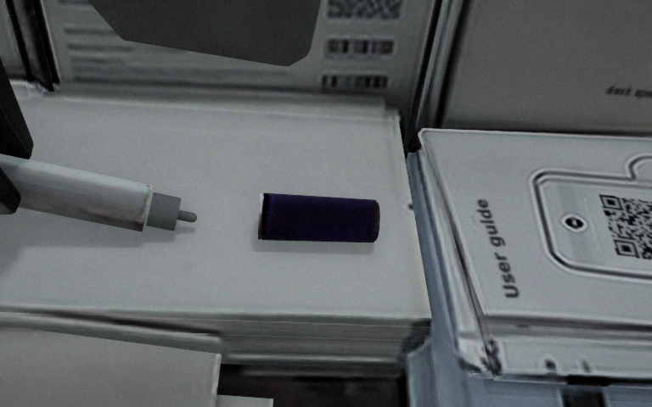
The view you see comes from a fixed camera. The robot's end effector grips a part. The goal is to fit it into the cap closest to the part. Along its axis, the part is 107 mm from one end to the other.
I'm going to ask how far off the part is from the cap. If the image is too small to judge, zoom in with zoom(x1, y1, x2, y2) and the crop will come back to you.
zoom(60, 70, 350, 360)
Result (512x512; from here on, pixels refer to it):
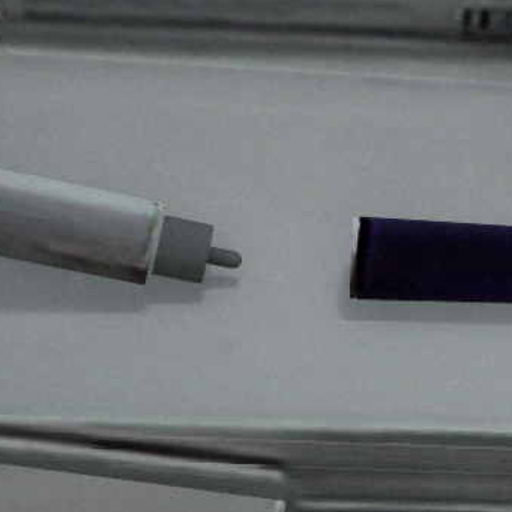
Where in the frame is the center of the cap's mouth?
(352, 257)
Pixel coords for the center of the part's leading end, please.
(241, 261)
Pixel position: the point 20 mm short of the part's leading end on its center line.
(109, 234)
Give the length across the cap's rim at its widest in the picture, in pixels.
68
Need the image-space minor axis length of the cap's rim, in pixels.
2
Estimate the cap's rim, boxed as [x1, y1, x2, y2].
[350, 223, 354, 291]
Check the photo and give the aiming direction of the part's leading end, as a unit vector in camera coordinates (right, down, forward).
[0.94, 0.21, 0.26]
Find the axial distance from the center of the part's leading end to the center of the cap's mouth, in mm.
17
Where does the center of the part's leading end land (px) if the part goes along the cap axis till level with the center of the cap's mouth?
(352, 266)
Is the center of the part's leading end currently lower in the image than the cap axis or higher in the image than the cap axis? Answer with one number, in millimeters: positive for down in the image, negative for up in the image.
1
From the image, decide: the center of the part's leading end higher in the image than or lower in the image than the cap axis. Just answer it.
lower
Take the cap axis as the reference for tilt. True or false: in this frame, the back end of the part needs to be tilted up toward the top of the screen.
False
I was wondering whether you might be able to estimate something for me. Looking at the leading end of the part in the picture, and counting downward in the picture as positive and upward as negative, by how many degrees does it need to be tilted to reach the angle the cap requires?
-9°
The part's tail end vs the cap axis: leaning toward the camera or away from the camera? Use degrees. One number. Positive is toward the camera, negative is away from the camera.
11
